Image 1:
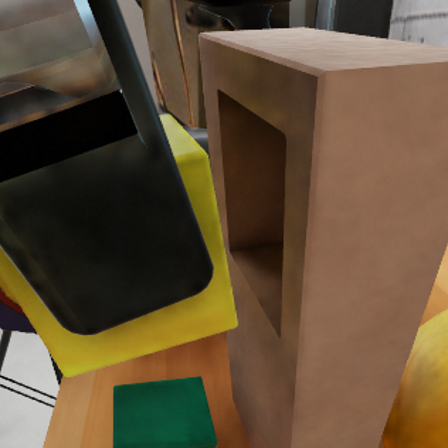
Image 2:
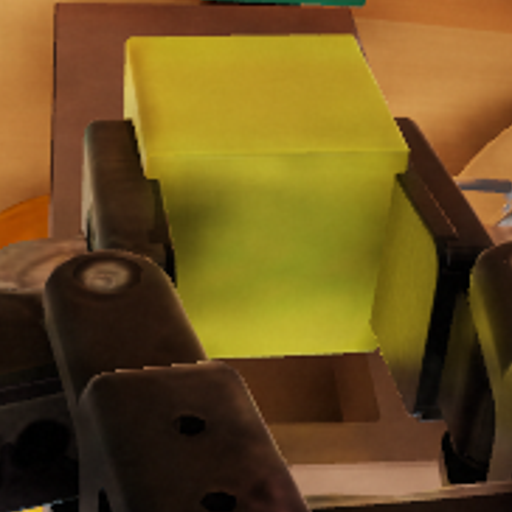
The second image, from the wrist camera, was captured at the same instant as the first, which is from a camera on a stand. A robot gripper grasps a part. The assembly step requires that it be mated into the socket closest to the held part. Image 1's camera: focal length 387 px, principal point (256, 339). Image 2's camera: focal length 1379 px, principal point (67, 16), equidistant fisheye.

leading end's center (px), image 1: (204, 218)
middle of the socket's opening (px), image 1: (248, 212)
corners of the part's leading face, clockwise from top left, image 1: (170, 112), (208, 151), (239, 328), (202, 254)
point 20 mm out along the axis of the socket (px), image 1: (136, 230)
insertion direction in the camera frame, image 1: [0.95, -0.23, 0.23]
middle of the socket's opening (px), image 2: (234, 332)
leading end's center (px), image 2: (242, 287)
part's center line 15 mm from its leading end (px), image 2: (251, 191)
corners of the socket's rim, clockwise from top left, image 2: (103, 250), (342, 250), (381, 421), (107, 424)
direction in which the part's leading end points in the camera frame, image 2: [-0.01, 0.90, 0.44]
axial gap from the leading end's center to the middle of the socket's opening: 8 mm
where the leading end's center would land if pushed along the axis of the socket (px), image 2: (236, 332)
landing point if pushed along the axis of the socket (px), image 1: (248, 211)

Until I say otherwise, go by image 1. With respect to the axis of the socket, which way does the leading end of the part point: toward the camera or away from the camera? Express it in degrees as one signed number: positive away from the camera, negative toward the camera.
-1.4

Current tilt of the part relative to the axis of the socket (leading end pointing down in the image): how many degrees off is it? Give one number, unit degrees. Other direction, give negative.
-4.2

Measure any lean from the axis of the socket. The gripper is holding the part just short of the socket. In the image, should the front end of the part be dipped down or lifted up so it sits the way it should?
down

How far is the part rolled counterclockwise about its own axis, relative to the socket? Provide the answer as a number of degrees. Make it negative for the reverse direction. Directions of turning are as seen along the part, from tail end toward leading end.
2.3

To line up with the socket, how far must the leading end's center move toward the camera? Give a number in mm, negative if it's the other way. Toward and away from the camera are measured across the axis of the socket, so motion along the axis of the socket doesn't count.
0

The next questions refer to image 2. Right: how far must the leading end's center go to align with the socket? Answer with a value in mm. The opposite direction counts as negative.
0
